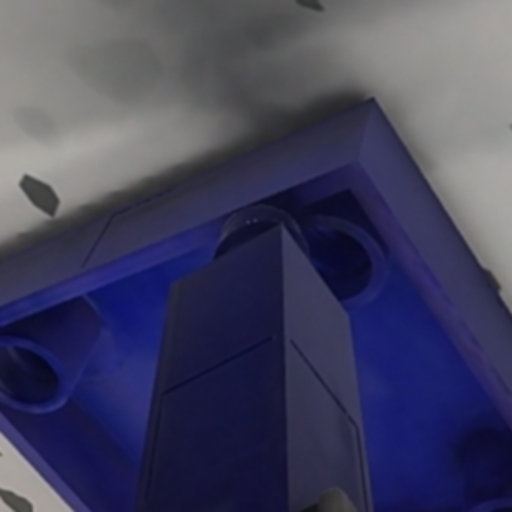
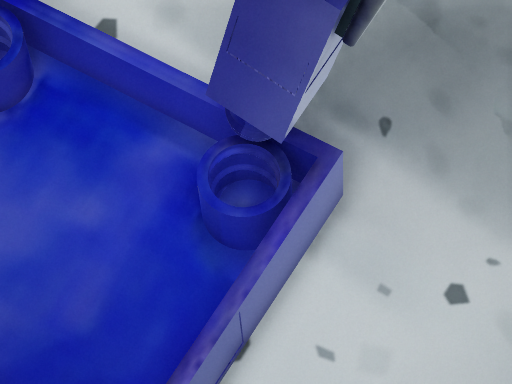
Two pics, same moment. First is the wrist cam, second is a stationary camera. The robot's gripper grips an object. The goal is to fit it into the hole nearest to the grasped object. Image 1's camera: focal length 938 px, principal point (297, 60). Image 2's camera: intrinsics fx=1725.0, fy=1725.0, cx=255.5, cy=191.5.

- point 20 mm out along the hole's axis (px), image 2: (240, 145)
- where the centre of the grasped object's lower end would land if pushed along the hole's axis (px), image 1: (267, 220)
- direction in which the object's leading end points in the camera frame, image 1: [-0.03, -0.38, 0.93]

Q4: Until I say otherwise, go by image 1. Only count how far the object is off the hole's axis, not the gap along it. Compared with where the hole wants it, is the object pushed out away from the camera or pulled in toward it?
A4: Pulled in
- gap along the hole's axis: 7.8 mm
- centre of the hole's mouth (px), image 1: (325, 264)
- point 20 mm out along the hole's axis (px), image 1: (312, 317)
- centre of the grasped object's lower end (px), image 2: (255, 114)
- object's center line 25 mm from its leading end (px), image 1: (260, 298)

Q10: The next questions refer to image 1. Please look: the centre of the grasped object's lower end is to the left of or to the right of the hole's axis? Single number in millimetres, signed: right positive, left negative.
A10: -18.0

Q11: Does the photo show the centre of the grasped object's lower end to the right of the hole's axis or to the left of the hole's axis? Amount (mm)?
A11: left, 18.0 mm
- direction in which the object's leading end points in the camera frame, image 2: [-0.15, 0.34, 0.93]
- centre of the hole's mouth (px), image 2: (243, 175)
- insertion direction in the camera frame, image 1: [0.19, -0.46, 0.87]
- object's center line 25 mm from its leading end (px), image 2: (266, 85)

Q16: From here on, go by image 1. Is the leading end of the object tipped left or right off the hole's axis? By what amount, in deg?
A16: left, 11°

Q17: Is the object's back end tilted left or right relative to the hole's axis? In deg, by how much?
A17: right, 11°
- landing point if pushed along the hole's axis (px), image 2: (256, 126)
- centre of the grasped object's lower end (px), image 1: (261, 238)

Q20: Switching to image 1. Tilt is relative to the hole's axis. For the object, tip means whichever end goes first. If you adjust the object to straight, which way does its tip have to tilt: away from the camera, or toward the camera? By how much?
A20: Toward the camera, 9 degrees

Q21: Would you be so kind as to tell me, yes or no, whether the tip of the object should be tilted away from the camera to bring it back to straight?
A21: No

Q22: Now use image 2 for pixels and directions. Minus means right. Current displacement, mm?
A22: -5.8 mm

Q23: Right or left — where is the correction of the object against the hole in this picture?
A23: Left

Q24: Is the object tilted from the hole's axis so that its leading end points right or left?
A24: left

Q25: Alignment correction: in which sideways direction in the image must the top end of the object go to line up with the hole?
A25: Left
